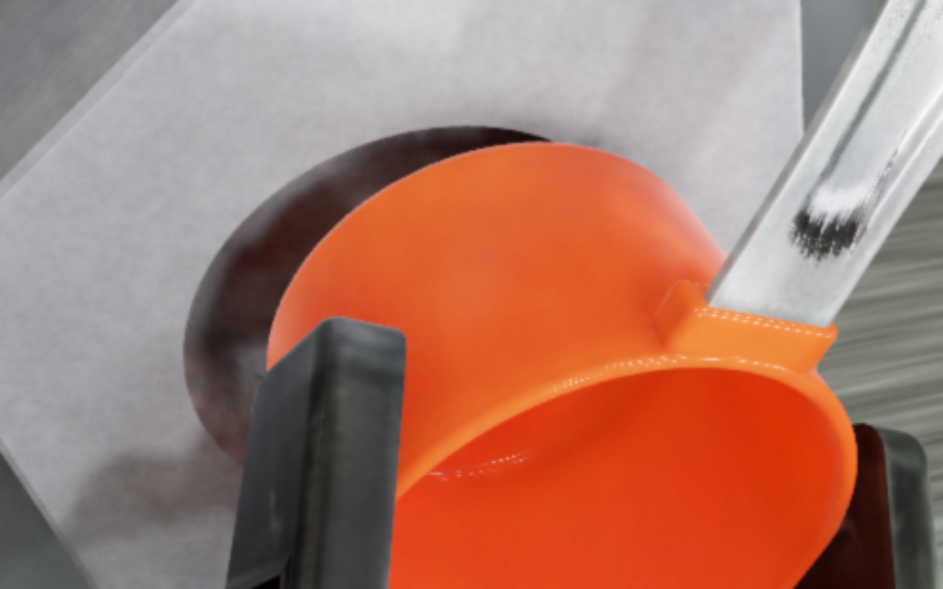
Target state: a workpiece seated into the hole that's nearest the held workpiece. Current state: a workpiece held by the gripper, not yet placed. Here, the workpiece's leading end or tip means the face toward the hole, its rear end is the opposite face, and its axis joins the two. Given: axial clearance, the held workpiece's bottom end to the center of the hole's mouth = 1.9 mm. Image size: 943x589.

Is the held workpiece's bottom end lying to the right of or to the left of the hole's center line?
right
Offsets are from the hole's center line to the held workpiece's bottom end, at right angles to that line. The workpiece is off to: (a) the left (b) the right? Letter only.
b
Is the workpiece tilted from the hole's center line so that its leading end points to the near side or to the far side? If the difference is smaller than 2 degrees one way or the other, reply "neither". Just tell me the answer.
near side
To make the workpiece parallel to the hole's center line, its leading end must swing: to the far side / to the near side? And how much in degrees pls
far side, 3 degrees
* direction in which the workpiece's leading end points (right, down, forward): [-0.34, -0.64, 0.69]
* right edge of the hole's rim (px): (647, 238)
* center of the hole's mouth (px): (430, 333)
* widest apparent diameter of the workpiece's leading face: 445 px
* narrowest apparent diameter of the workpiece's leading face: 310 px
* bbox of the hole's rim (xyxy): [183, 126, 651, 503]
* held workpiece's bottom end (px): (489, 319)
